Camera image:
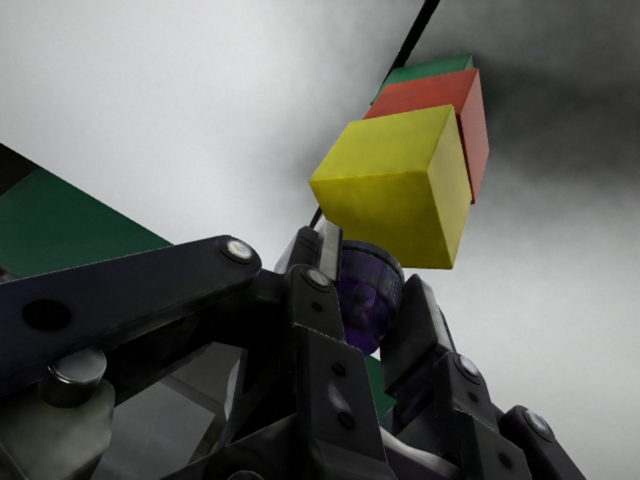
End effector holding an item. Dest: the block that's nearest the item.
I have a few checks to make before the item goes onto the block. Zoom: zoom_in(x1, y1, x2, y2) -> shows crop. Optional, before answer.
zoom_in(300, 70, 590, 360)
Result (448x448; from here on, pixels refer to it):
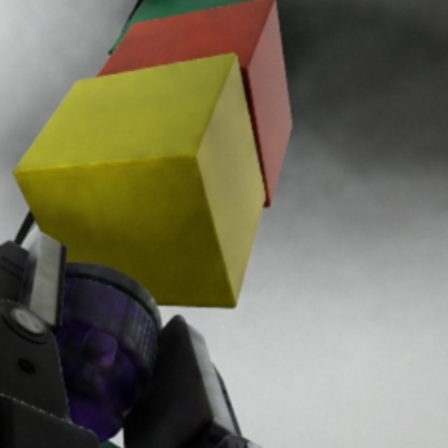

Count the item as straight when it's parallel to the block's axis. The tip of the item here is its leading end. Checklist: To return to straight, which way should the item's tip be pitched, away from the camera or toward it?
The tip should be pitched 7° toward the camera.

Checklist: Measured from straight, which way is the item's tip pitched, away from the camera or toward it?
The tip is pitched 7° away from the camera.

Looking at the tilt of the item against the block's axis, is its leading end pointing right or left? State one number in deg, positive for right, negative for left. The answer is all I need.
-6

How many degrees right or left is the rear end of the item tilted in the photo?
6° right.

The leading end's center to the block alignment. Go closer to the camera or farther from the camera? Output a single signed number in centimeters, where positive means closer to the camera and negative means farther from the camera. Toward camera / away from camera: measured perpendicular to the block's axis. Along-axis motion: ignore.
-0.62
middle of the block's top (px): (123, 241)
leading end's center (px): (90, 314)
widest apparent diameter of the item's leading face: 142 px
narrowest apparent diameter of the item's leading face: 95 px
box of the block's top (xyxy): [9, 154, 237, 310]
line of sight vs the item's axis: 47°
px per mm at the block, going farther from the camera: 2.6
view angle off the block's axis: 46°
